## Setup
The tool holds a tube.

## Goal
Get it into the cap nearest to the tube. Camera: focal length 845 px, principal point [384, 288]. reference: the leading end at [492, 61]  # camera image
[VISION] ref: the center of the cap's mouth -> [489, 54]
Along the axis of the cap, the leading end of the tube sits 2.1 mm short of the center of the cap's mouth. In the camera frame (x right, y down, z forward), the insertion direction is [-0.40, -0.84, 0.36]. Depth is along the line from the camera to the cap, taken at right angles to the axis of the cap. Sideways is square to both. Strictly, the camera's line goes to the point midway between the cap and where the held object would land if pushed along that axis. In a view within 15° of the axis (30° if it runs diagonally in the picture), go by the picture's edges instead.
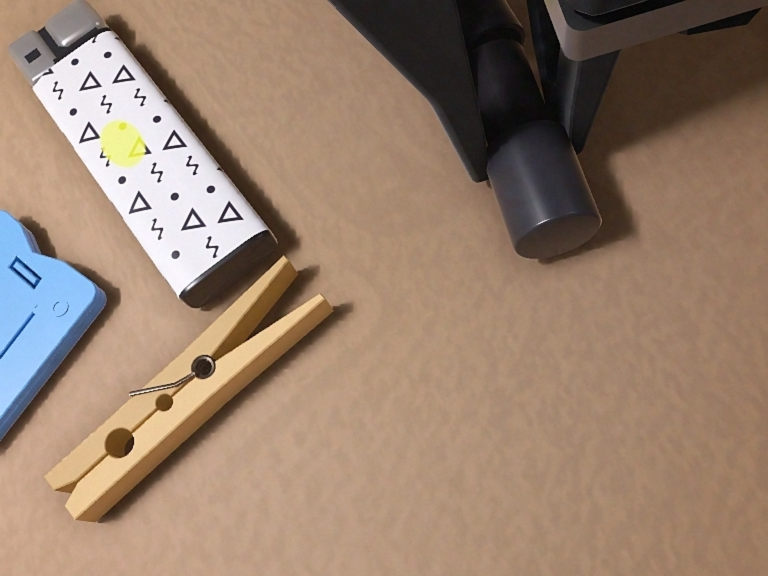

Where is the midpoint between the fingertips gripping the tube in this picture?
[520, 151]

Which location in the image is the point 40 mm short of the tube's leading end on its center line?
[552, 222]

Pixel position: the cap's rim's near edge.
[478, 37]

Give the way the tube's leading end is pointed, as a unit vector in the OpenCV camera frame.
[-0.24, -0.89, 0.39]

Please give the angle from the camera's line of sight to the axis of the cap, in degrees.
58°

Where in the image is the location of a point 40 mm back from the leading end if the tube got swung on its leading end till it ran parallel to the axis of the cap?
[584, 212]

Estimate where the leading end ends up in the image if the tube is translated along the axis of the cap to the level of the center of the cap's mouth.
[488, 53]

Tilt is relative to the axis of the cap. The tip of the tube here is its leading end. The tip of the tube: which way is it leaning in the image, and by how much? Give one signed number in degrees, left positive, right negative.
-9°

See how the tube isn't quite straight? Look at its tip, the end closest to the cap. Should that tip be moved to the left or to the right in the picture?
Left

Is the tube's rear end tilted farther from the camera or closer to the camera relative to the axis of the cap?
Closer

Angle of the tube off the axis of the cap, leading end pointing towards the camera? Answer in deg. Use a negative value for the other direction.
-5
